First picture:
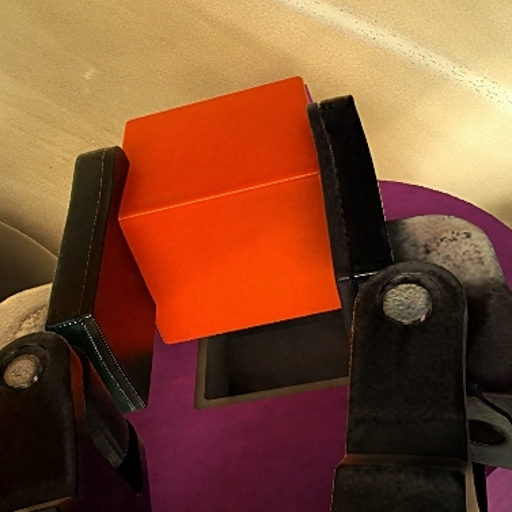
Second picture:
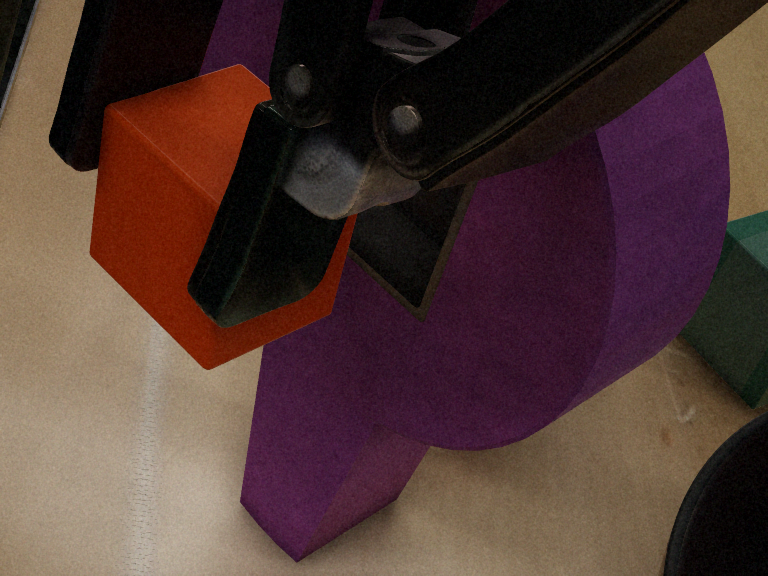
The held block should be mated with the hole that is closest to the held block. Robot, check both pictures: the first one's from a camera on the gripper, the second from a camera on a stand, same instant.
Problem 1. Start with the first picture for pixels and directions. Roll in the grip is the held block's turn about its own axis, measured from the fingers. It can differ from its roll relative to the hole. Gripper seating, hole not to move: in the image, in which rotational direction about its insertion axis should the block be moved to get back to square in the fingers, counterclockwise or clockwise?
Clockwise
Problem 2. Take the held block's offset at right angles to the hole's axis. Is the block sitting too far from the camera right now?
No
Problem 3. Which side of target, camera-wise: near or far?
Near.
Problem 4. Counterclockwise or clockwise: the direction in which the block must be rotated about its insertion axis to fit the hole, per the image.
clockwise
